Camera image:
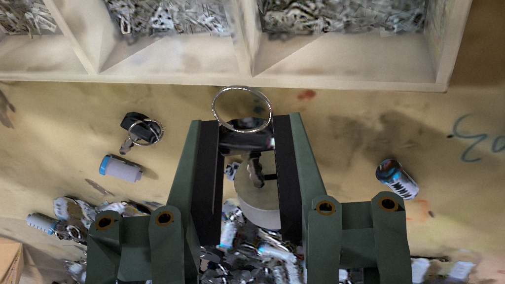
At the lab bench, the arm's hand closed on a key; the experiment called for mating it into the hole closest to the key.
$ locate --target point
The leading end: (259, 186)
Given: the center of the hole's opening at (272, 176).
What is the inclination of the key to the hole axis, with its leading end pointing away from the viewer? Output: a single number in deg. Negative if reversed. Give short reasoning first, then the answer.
If it were straight, the key would be seen about 36° from end-on
It's seen about 30° from end-on
Its back end leans 36 - 30 = 6° toward the viewer, so its leading end points away from the viewer
Answer: +6

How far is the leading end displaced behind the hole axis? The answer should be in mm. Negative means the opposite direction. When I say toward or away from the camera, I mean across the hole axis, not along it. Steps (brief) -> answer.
Leading end at (259, 186), hole at (272, 176)
Gap along the axis ≈ 1.0 mm
Pushed straight in, it lands at (260, 187)
Its miss has a component of 8.0 px toward the viewer
Scale that way ≈ 1.49 px/mm
Offset = 8.0 / 1.49 = 5.4 mm
Answer: -5.4
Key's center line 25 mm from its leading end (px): (252, 161)
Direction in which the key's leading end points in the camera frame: [0.15, 0.58, 0.80]
